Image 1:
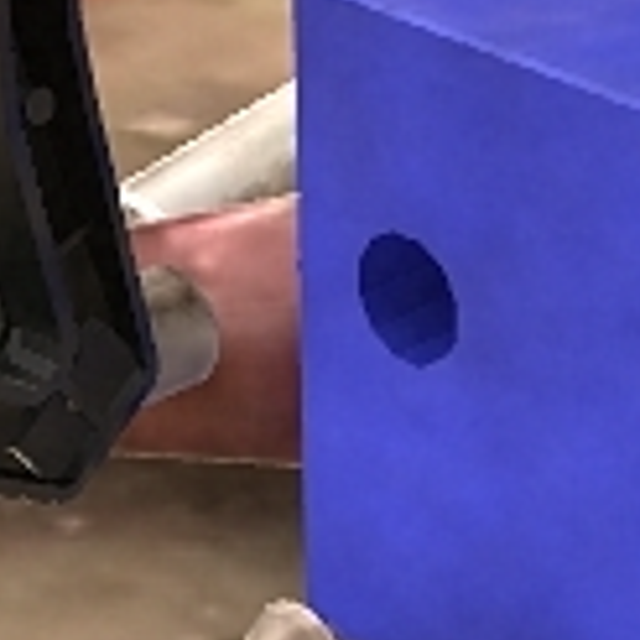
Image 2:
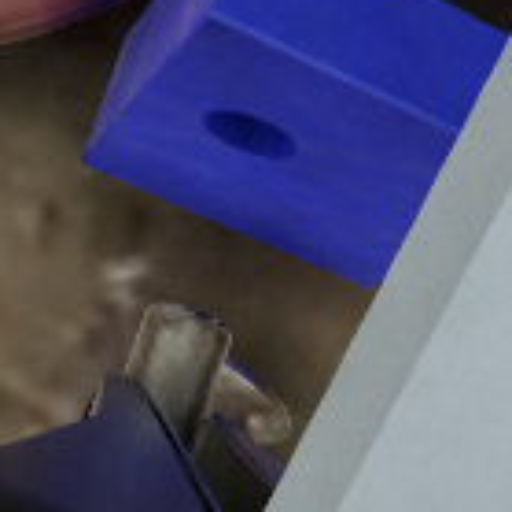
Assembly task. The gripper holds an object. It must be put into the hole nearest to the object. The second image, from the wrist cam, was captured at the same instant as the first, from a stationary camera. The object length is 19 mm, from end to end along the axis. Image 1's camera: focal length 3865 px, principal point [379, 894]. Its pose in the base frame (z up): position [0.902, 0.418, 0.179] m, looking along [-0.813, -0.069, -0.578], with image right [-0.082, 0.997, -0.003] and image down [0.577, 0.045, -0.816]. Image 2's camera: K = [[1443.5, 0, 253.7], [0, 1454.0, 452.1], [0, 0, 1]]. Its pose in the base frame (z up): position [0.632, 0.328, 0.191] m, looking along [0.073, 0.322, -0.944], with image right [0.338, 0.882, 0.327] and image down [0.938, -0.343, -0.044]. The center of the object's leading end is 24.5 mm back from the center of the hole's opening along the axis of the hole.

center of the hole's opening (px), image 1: [407, 300]
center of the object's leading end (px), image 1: [182, 321]
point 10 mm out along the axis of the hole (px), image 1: [321, 339]
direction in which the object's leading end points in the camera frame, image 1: [0.72, -0.40, 0.57]
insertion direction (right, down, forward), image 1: [0.71, -0.41, 0.57]
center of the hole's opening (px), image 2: [249, 134]
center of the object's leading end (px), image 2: [191, 318]
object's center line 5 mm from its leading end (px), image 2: [176, 360]
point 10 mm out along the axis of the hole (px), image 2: [222, 212]
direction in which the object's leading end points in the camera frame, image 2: [0.32, -0.93, 0.16]
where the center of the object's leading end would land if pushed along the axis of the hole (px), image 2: [261, 117]
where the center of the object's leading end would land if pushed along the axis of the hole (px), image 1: [400, 225]
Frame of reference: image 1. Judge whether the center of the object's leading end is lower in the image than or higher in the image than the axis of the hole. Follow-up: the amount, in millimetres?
higher, 5.9 mm
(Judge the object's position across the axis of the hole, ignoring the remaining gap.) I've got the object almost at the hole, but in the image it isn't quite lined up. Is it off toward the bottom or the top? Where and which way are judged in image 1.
top
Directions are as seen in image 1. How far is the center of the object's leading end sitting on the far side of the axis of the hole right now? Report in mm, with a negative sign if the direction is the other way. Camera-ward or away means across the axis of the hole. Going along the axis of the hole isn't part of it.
-3.0
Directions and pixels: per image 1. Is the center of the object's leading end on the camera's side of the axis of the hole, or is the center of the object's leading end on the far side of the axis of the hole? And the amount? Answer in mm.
camera's side, 3.0 mm
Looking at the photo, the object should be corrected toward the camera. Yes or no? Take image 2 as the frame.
No
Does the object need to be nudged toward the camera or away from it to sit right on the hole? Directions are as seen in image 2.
Away from it
